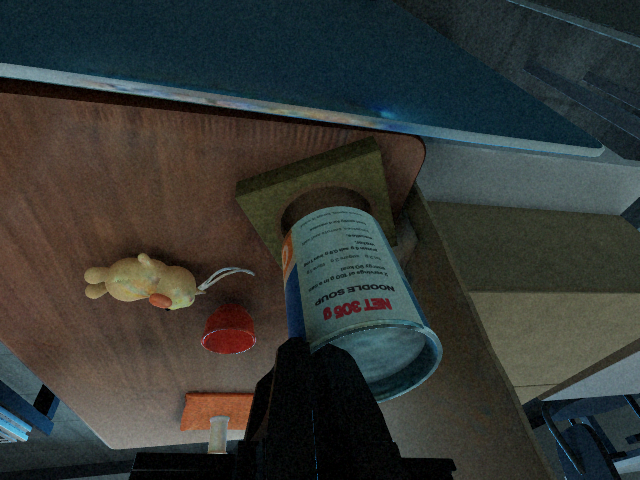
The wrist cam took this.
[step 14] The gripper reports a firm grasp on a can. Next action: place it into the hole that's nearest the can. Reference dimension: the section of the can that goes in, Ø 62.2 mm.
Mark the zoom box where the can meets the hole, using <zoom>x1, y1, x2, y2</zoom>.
<zoom>170, 140, 490, 460</zoom>
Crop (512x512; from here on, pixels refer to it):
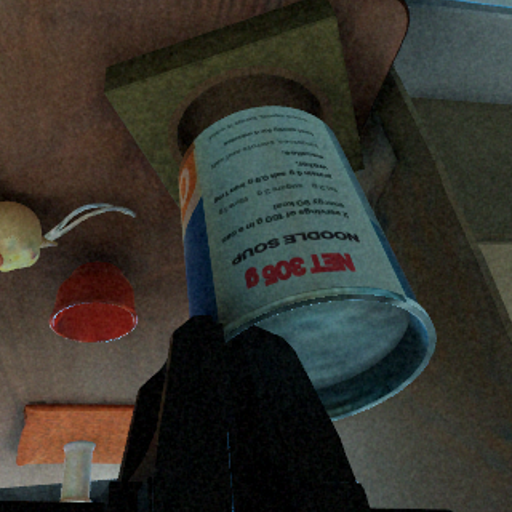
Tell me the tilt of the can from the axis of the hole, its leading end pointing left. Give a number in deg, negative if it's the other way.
+2
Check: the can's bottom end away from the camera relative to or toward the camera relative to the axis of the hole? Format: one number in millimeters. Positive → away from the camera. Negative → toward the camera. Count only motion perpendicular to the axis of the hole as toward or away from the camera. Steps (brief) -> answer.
Leading end at (261, 175), hole at (251, 135)
Gap along the axis ≈ 28.6 mm
Pushed straight in, it lands at (251, 125)
Its miss has a component of 10.0 px toward the camera
Scale that way ≈ 1.75 px/mm
Offset = 10.0 / 1.75 = 5.7 mm
So: -5.7
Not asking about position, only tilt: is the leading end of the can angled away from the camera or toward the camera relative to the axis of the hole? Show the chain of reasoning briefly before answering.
If it were straight, the can would be seen about 48° from end-on
It's seen about 42° from end-on
Its rear end leans 48 - 42 = 6° toward the camera, so its leading end points away from the camera
So: away
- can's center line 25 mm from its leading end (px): (274, 223)
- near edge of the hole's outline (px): (239, 76)
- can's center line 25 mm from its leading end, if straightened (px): (272, 228)
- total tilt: 6 degrees
